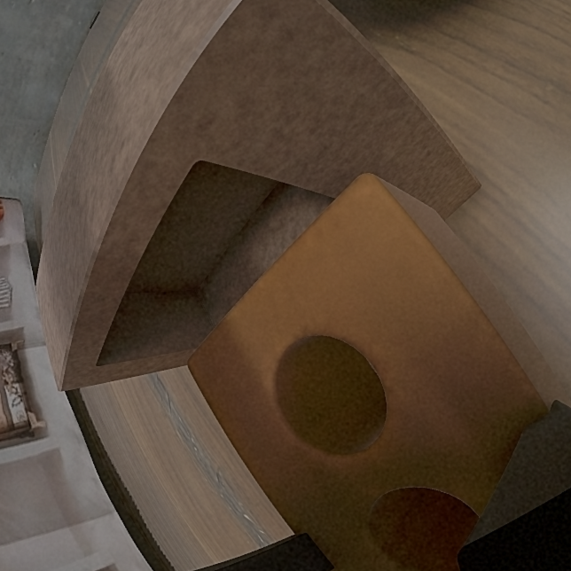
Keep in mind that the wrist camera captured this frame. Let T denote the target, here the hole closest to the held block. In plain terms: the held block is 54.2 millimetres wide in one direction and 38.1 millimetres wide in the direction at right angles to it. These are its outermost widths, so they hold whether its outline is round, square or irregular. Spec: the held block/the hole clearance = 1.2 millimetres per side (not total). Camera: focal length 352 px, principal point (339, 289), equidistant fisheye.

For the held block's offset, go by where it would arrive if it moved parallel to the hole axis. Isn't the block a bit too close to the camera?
No
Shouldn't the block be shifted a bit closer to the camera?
Yes
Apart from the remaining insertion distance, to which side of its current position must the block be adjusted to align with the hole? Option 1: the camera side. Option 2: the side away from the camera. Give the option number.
1
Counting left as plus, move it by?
18.9 mm
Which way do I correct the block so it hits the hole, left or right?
left
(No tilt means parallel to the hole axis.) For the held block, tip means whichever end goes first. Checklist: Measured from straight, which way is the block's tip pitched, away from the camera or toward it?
The tip is pitched 3° toward the camera.
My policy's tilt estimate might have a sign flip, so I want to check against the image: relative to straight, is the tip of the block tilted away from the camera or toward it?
The tip is tilted toward the camera.
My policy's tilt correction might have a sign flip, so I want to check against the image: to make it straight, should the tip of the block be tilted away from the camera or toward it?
The tip should be tilted away from the camera.
